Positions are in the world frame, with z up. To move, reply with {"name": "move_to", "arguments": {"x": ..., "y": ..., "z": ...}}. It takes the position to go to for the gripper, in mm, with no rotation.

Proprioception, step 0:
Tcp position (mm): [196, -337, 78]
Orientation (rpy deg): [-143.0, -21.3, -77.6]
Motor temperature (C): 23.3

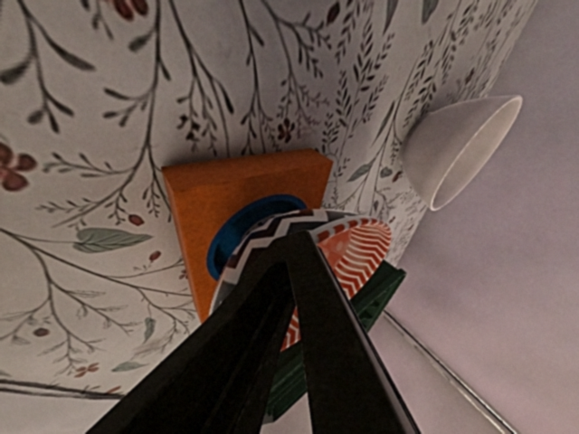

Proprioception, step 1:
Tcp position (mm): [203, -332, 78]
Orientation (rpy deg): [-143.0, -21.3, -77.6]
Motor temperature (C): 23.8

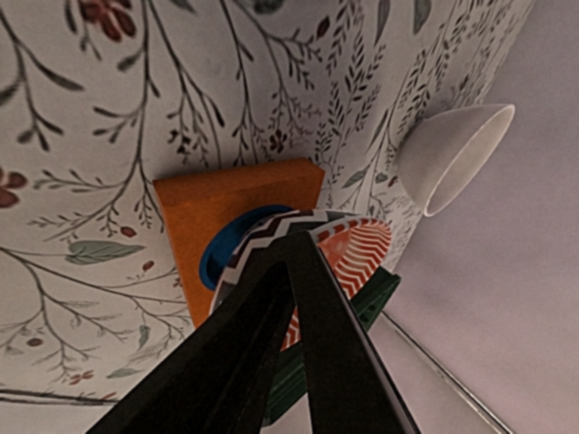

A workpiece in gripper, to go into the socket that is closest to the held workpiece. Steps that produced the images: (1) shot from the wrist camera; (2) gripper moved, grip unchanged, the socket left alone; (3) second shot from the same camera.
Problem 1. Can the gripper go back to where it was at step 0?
{"name": "move_to", "arguments": {"x": 196, "y": -337, "z": 78}}

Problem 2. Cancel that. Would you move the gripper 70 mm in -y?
{"name": "move_to", "arguments": {"x": 203, "y": -402, "z": 78}}

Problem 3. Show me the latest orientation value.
[-143.0, -21.3, -77.6]
